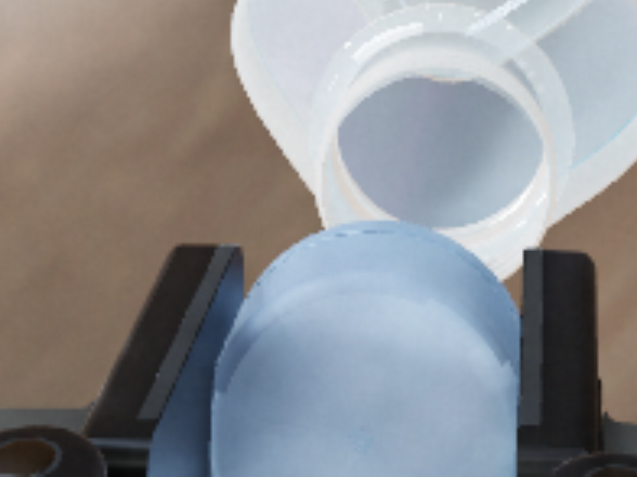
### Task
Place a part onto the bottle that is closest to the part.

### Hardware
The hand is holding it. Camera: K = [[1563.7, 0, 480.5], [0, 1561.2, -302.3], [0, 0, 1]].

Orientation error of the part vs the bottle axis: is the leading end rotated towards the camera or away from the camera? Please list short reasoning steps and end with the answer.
Leading end at [379, 370]
10 mm back along its center line: [370, 413]
If it were straight, that would be at [371, 420]
The difference has a component of 7.2 px towards the camera
At about 10.22 px/mm, that's 7.2 / 10.22 = 0.7 mm
Its rear end leans asin(0.7 / 10) = 4° that way, so its leading end points away from the camera
Answer: away

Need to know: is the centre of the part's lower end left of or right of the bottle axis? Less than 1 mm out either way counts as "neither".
left

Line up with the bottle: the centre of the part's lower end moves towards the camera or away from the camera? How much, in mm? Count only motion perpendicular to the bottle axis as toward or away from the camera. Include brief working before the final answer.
Leading end at [379, 370], bottle at [435, 184]
Gap along the axis ≈ 14.7 mm
Pushed straight on, it lands at [389, 307]
Its miss has a component of 127.3 px away from the camera
Scale that way ≈ 8.84 px/mm
Offset = 127.3 / 8.84 = 14.4 mm
Answer: towards, 14.4 mm
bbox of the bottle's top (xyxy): [315, 65, 556, 302]
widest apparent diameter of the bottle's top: 243 px
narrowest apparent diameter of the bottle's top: 234 px
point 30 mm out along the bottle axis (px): [422, 303]
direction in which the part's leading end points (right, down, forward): [0.03, 0.02, 1.00]
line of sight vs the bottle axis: 20°
